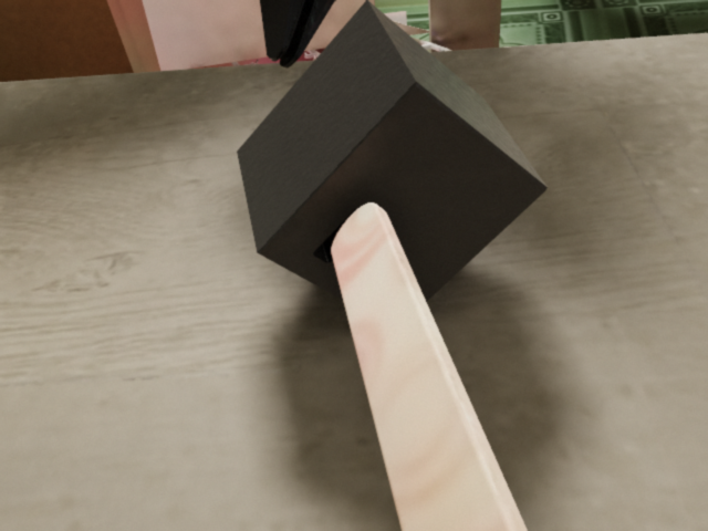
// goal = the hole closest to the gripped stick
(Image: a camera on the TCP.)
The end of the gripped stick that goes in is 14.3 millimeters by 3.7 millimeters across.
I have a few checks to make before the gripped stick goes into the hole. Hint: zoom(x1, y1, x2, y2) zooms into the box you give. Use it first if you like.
zoom(160, 40, 580, 460)
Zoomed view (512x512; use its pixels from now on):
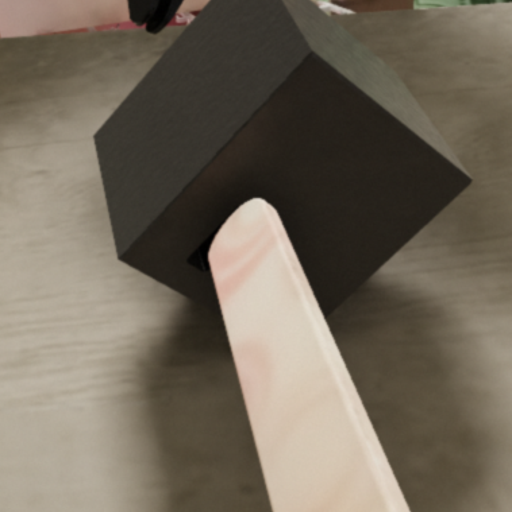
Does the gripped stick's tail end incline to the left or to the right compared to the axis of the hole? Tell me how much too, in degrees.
Left, 0.9°
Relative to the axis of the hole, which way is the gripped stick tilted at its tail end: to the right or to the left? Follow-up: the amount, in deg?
Left, 0.9°
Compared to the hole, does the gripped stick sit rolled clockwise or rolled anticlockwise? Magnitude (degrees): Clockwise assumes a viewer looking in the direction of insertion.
Clockwise, 1.9°
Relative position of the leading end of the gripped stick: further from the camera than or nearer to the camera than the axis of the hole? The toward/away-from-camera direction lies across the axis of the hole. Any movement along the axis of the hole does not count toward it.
Nearer
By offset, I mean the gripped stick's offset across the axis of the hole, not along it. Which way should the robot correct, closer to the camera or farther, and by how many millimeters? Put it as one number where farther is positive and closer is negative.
+9.7 mm
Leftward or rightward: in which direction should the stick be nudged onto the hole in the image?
Leftward
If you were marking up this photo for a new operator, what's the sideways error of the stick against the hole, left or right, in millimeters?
Right, 3.7 mm
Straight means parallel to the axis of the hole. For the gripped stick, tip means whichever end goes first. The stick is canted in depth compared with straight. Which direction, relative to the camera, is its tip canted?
Away from the camera
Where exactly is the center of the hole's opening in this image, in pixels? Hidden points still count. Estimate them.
[222, 239]
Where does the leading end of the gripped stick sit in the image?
[237, 221]
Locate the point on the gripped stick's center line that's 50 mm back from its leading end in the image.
[287, 370]
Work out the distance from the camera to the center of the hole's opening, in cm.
18.8 cm
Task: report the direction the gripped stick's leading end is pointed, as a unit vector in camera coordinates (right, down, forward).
[-0.13, -0.44, 0.89]
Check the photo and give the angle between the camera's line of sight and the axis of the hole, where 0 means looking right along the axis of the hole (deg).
38.7°
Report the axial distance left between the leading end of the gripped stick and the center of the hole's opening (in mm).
8.7 mm
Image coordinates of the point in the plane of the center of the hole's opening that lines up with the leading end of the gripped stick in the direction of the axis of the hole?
[227, 193]
